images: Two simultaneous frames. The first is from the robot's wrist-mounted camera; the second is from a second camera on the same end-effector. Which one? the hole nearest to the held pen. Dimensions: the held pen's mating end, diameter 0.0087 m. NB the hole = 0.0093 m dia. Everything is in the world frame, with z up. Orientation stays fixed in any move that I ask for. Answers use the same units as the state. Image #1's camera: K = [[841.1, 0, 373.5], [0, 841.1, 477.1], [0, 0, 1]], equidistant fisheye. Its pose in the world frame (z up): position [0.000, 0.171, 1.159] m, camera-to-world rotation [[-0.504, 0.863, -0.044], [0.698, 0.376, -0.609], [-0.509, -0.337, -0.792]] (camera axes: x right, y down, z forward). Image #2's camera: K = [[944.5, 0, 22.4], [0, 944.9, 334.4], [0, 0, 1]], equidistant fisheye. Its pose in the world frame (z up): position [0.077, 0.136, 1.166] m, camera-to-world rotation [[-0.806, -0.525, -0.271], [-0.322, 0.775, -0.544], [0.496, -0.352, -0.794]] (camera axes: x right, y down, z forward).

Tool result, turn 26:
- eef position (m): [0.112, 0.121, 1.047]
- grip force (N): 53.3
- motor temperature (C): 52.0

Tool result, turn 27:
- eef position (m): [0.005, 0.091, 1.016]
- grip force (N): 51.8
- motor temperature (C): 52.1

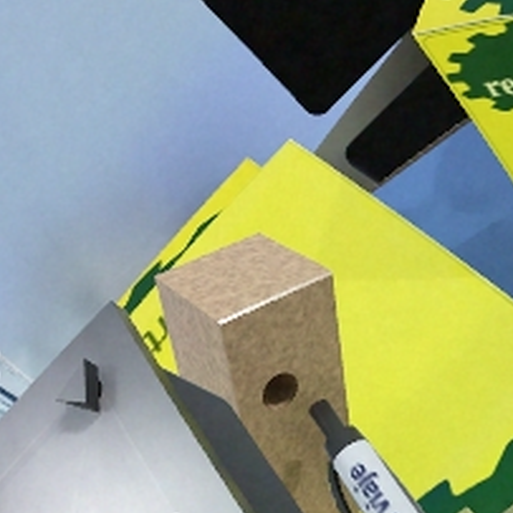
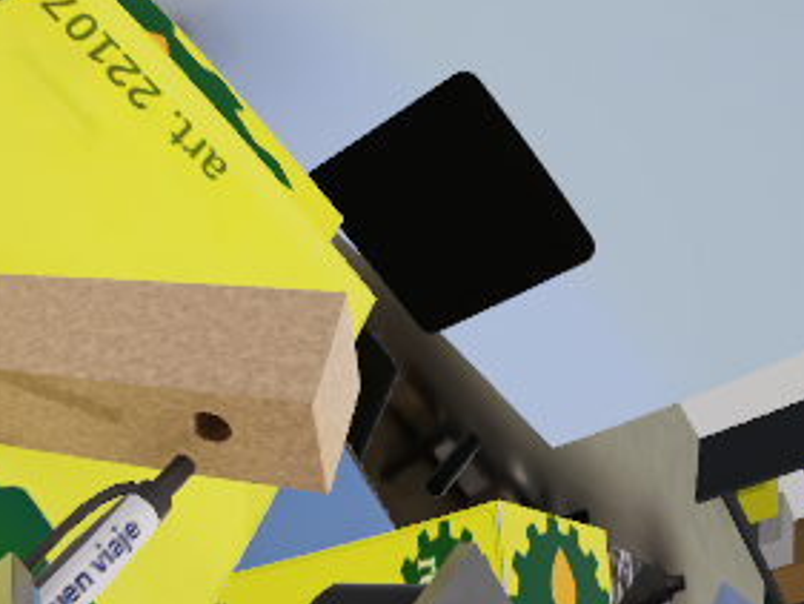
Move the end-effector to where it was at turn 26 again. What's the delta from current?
[0.107, 0.030, 0.031]
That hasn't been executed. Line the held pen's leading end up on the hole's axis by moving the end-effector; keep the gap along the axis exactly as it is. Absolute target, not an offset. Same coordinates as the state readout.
[0.007, 0.091, 1.023]
